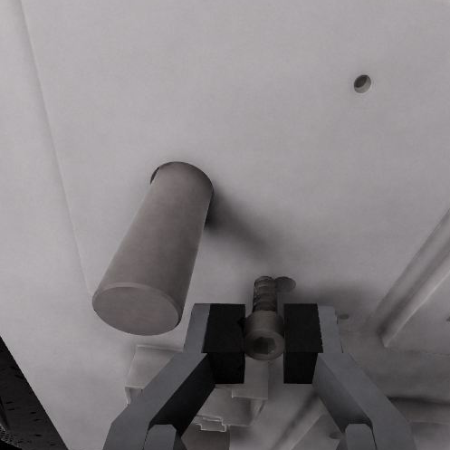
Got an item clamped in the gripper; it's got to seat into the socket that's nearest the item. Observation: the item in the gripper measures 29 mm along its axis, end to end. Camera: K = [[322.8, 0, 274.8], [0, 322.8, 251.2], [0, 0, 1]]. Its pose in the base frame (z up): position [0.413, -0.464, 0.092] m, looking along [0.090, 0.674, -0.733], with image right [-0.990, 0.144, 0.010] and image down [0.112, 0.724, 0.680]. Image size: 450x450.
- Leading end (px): (265, 284)
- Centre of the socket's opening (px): (283, 285)
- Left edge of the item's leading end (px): (254, 284)
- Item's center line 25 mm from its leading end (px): (264, 336)
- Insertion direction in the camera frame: [-0.01, -0.68, 0.73]
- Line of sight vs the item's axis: 37 degrees
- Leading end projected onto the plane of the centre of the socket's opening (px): (265, 281)
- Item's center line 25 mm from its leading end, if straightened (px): (264, 347)
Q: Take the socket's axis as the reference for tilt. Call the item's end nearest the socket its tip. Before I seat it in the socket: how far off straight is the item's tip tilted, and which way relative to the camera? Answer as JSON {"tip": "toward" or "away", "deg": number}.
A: {"tip": "away", "deg": 12}
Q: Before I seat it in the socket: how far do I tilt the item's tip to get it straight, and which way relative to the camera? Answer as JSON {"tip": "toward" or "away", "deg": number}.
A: {"tip": "toward", "deg": 12}
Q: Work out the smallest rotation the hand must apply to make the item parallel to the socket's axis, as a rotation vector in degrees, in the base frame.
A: [-12, 1, 0]
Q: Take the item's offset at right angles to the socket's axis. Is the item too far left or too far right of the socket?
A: left
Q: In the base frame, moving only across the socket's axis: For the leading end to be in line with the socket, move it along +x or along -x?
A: -x
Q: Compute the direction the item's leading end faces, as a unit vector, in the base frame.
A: [0.03, 0.20, -0.98]
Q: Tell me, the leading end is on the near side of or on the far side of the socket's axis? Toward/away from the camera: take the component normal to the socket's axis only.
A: Near side
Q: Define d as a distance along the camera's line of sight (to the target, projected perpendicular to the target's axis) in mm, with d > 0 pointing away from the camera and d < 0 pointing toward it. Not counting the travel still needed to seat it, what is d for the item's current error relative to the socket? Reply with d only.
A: -2.3
